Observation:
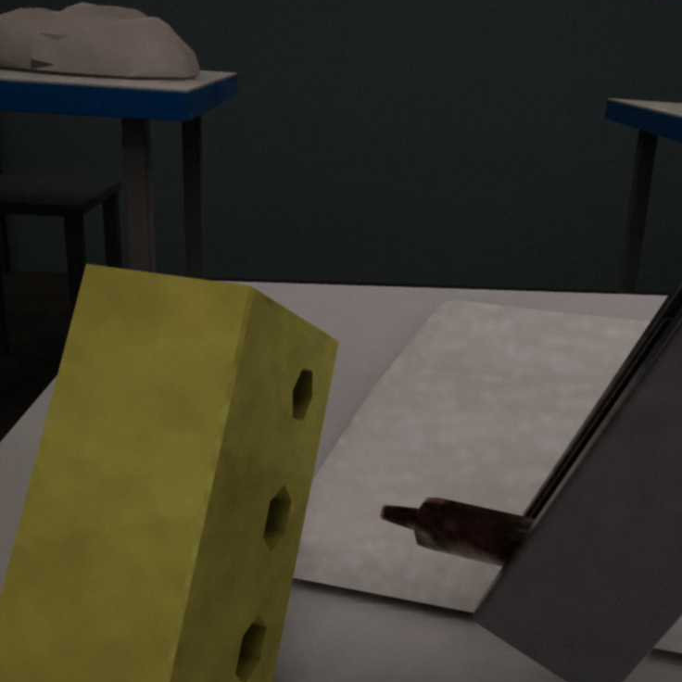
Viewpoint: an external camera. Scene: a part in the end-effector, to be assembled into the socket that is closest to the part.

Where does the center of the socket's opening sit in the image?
(277, 518)
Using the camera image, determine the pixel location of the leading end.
(382, 511)
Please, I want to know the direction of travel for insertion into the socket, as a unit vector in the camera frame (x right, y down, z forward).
[-0.98, -0.13, 0.17]
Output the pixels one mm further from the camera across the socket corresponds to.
2.1
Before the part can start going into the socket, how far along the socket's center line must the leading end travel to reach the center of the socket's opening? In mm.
17 mm
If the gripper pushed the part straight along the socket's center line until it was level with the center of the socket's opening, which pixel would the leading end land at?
(288, 494)
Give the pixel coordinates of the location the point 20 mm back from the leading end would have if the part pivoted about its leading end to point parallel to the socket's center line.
(500, 532)
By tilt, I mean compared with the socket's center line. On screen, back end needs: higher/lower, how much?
Higher, 2°
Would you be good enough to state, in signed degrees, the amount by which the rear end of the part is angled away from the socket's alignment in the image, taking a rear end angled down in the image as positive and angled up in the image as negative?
+2°
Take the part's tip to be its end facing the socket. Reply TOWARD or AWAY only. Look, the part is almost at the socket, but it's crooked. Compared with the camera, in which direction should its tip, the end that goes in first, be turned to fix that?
TOWARD
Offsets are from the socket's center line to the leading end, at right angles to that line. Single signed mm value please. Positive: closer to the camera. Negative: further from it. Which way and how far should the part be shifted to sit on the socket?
2
